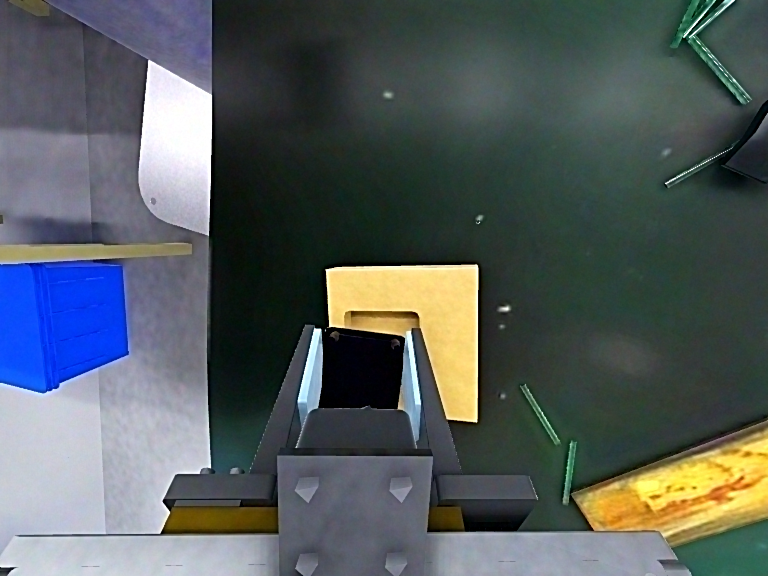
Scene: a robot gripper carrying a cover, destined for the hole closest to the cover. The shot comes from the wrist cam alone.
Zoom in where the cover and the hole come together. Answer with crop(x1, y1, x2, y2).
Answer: crop(300, 290, 480, 470)
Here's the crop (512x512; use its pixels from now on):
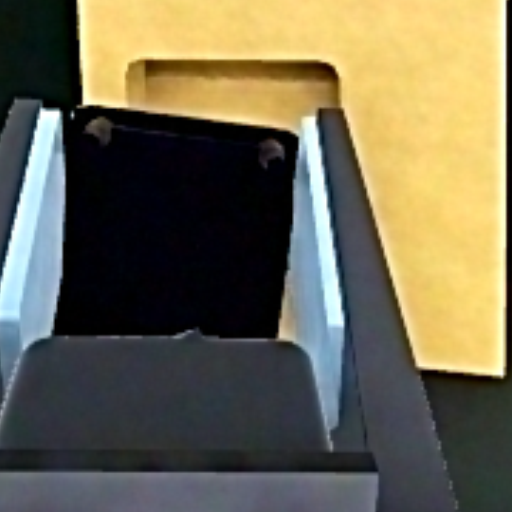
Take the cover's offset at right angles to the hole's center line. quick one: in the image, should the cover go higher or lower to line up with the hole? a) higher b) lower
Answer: a
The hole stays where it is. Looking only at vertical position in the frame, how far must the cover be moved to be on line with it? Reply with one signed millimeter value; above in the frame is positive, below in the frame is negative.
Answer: +3.1 mm
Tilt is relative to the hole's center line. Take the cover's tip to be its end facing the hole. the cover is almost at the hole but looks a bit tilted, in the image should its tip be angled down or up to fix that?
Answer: its tip should be angled up.
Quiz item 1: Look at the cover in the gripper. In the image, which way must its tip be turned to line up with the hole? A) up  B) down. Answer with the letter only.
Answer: A
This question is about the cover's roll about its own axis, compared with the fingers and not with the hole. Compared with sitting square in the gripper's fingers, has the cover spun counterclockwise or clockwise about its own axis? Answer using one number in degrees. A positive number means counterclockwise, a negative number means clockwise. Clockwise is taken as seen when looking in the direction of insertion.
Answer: -6
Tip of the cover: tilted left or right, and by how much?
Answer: Left by 16°
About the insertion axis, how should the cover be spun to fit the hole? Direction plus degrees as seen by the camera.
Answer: CCW 9°
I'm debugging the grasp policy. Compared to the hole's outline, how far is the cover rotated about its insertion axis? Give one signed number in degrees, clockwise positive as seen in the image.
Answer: 9°
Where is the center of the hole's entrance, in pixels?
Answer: (232, 177)
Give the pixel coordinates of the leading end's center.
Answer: (171, 244)
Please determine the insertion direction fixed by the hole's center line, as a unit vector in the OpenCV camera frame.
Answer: [0.25, -0.15, 0.96]
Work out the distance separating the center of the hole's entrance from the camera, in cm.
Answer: 18.1 cm
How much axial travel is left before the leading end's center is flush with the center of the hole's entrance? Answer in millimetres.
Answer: 26.1 mm
